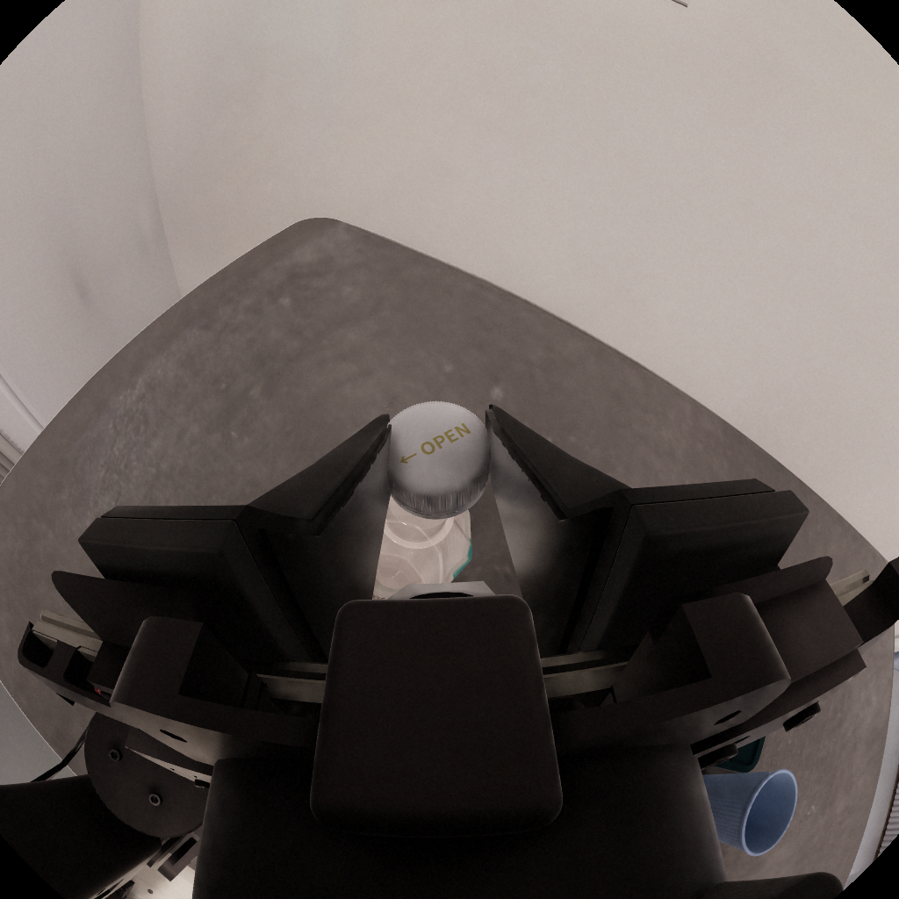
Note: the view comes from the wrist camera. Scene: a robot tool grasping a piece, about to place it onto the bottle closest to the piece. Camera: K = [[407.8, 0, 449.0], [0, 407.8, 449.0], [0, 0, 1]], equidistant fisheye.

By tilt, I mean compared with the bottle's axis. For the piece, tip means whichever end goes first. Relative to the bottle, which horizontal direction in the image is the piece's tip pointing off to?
Right

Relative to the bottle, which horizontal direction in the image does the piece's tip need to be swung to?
Left

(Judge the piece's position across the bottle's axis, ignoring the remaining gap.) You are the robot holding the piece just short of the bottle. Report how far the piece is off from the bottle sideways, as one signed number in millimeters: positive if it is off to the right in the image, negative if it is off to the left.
+2.0 mm

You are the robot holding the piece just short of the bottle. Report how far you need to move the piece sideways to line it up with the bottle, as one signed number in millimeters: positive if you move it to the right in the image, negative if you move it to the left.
-2.0 mm

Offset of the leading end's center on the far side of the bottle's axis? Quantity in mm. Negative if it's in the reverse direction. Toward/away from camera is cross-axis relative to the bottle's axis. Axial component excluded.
-5.2

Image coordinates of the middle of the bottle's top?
(420, 497)

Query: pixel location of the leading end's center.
(436, 472)

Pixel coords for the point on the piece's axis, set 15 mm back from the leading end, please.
(434, 443)

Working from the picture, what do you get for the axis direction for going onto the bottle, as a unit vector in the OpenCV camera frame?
[-0.20, 0.50, 0.84]

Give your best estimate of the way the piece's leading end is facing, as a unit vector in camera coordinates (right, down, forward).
[0.02, 0.54, 0.84]

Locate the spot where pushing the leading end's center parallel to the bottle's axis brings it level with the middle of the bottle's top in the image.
(421, 511)

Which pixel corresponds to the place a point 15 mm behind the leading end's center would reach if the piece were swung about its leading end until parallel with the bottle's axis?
(446, 446)
